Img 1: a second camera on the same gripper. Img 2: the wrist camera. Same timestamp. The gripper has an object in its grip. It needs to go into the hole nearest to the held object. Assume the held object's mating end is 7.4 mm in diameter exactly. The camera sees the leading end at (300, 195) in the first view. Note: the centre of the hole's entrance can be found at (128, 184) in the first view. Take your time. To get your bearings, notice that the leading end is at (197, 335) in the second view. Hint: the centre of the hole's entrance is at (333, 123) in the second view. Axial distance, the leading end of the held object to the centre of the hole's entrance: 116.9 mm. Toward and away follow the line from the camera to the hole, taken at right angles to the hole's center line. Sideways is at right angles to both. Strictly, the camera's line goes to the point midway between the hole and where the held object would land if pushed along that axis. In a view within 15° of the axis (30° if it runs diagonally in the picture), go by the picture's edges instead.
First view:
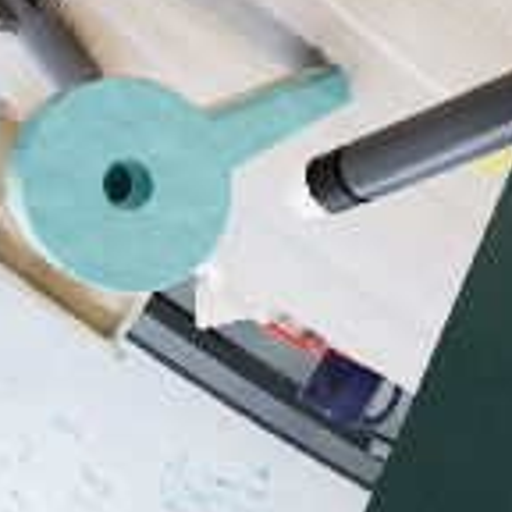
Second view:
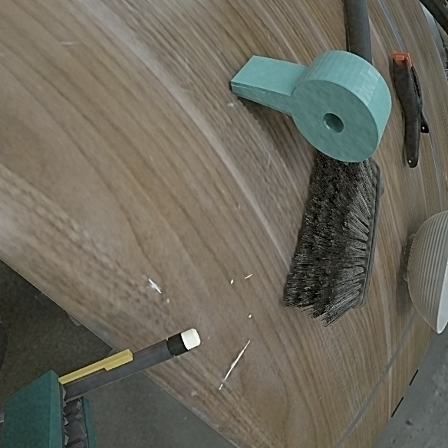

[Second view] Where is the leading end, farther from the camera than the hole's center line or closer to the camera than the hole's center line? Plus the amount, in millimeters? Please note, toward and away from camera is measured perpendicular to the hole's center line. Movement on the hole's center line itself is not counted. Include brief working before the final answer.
Leading end at (197, 335), hole at (333, 123)
Gap along the axis ≈ 116.9 mm
Pushed straight in, it lands at (335, 128)
Its miss has a component of 3.1 px farther from the camera
Scale that way ≈ 1.47 px/mm
Offset = 3.1 / 1.47 = 2.1 mm
So: Farther, 2.1 mm
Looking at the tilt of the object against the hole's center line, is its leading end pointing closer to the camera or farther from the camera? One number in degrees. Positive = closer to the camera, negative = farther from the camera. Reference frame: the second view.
+15
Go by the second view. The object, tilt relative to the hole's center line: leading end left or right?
Right
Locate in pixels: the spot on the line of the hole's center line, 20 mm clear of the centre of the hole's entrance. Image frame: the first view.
(148, 188)
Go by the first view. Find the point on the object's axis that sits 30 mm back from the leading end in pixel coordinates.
(485, 119)
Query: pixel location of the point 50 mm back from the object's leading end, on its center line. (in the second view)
(79, 385)
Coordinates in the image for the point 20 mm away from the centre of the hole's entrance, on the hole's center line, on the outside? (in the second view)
(319, 148)
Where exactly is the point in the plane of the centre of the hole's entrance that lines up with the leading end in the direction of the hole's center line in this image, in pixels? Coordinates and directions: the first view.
(117, 175)
